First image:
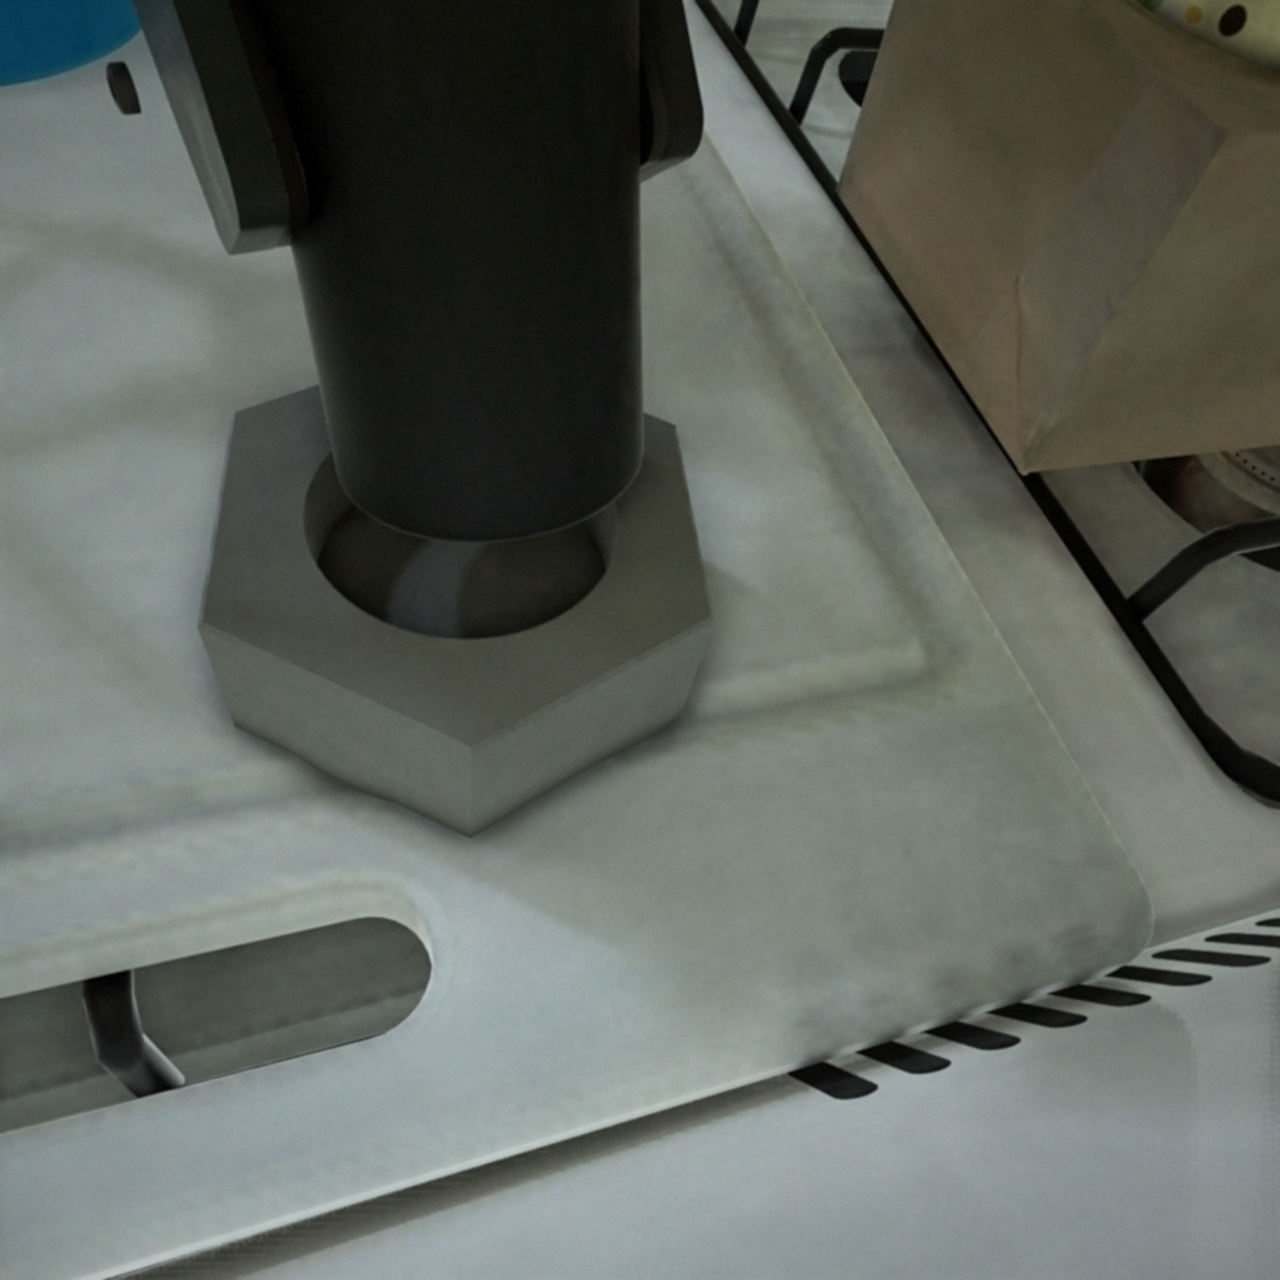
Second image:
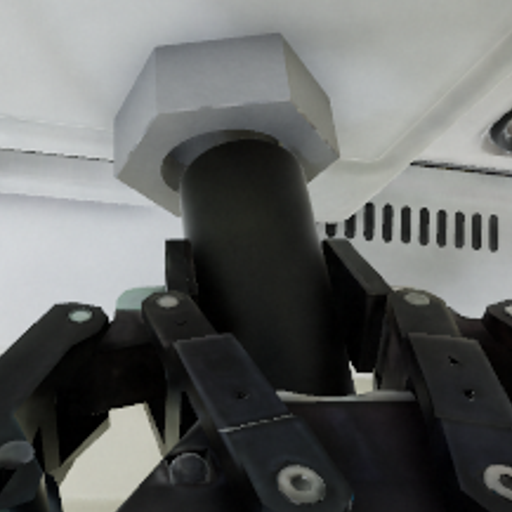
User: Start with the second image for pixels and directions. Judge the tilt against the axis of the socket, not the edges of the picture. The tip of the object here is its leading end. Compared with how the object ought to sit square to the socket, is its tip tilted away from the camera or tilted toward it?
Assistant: Away from the camera
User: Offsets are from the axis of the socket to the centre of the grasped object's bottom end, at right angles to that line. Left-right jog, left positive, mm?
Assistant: 5 mm
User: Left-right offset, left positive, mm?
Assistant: -5 mm
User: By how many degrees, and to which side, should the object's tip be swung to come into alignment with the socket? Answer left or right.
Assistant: 2 degrees, right
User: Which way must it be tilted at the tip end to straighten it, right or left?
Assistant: right
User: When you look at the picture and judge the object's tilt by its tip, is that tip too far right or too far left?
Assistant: The tip is too far left.
